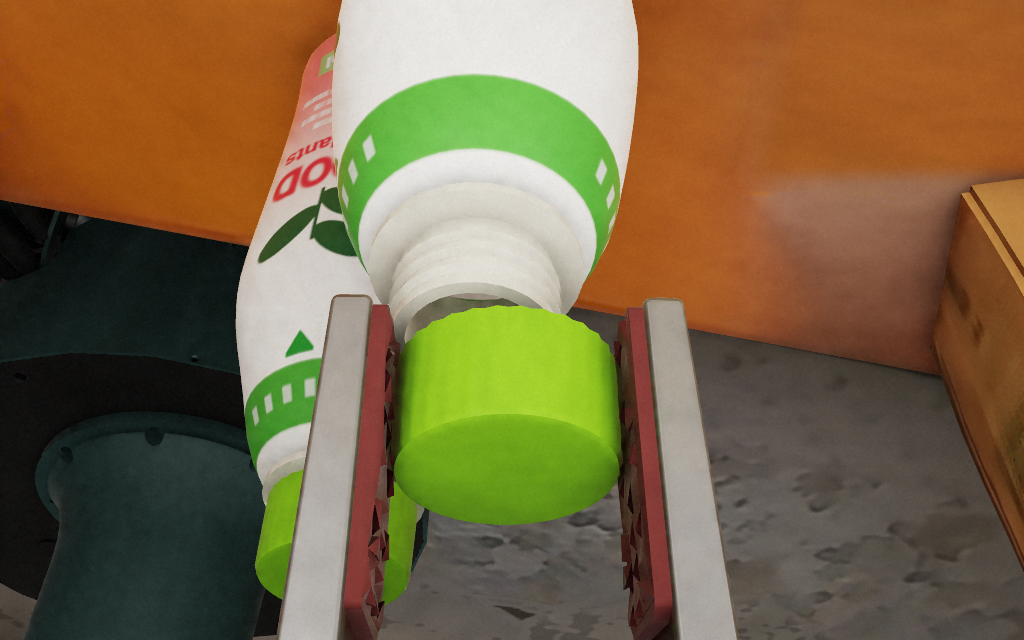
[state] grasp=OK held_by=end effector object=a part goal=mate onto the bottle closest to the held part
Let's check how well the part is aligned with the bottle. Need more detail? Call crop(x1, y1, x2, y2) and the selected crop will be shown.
crop(370, 100, 790, 520)
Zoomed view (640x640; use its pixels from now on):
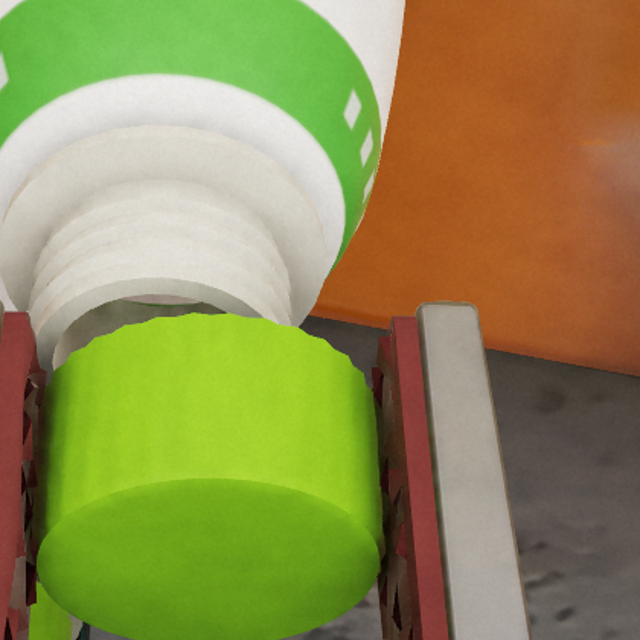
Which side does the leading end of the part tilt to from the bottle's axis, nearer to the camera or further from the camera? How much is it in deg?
nearer, 5.4°
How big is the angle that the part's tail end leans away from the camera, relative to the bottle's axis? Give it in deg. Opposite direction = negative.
5.4
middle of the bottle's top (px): (158, 370)
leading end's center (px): (207, 419)
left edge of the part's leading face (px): (38, 418)
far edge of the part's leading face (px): (203, 508)
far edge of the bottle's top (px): (158, 451)
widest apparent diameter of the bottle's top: 255 px
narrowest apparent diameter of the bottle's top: 172 px
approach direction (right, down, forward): [0.00, -0.72, 0.70]
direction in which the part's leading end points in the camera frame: [-0.01, -0.78, 0.63]
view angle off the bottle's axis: 47.3°
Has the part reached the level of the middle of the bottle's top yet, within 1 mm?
no
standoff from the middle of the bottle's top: 6.5 mm
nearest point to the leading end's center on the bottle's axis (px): (156, 420)
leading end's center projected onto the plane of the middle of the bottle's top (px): (207, 369)
